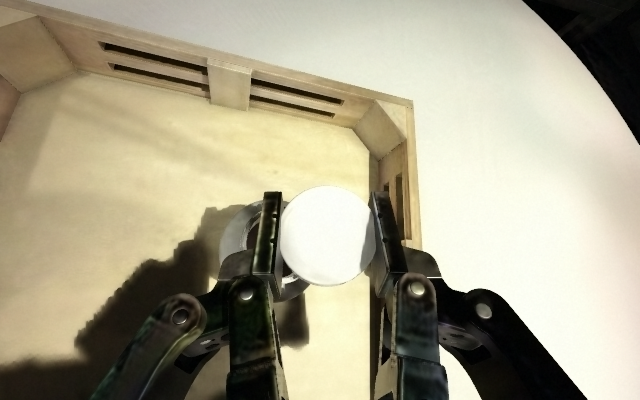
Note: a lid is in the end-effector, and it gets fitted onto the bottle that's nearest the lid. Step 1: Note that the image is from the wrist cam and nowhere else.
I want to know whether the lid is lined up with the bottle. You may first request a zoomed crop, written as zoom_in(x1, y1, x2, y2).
zoom_in(220, 120, 430, 330)
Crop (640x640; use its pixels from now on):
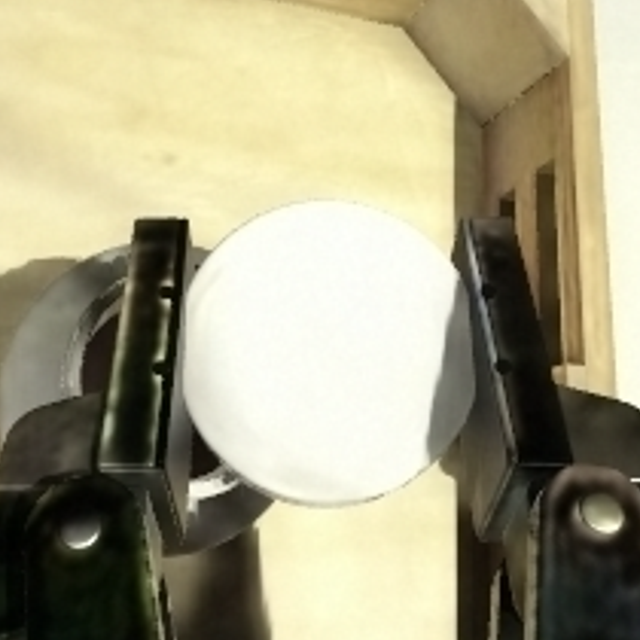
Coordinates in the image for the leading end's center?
(324, 358)
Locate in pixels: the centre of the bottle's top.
(189, 374)
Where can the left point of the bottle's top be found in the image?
(68, 369)
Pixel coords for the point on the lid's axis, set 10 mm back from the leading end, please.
(328, 344)
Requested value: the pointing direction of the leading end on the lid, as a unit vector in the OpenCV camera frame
[-0.02, 0.32, 0.95]
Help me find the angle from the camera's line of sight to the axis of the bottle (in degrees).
12
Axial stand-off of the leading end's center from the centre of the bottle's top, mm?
Unclear when looking along the axis: probably 12 to 26 mm. A look from the side would help.
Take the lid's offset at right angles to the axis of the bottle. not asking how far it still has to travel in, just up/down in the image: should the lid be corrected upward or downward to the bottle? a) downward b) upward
a
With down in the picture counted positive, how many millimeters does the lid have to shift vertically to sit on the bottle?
1 mm
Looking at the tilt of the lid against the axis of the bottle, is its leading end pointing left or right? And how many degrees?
16° right
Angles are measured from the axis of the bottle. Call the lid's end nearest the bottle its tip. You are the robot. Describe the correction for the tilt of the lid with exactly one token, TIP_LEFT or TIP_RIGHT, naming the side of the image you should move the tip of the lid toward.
TIP_LEFT
